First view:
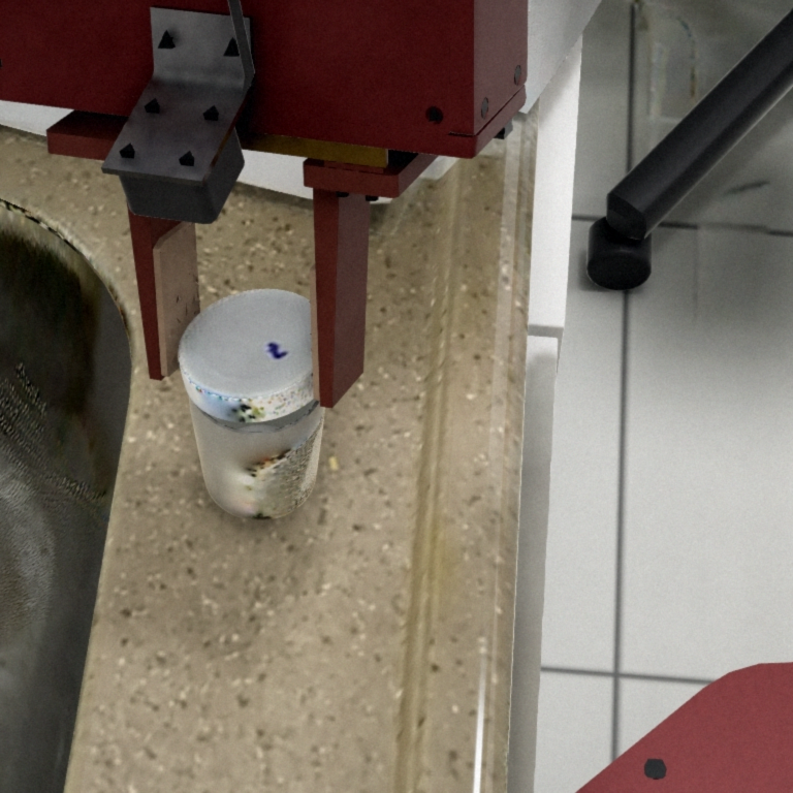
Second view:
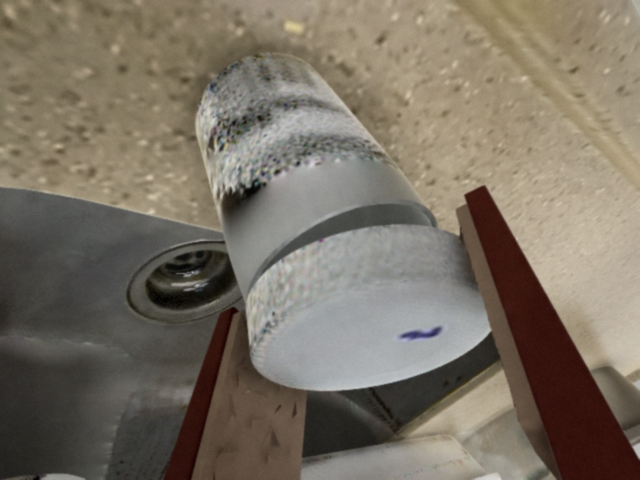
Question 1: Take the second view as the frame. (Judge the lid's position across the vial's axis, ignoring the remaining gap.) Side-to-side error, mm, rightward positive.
1.1 mm
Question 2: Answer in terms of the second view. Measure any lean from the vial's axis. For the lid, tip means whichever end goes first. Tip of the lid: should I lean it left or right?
Left.
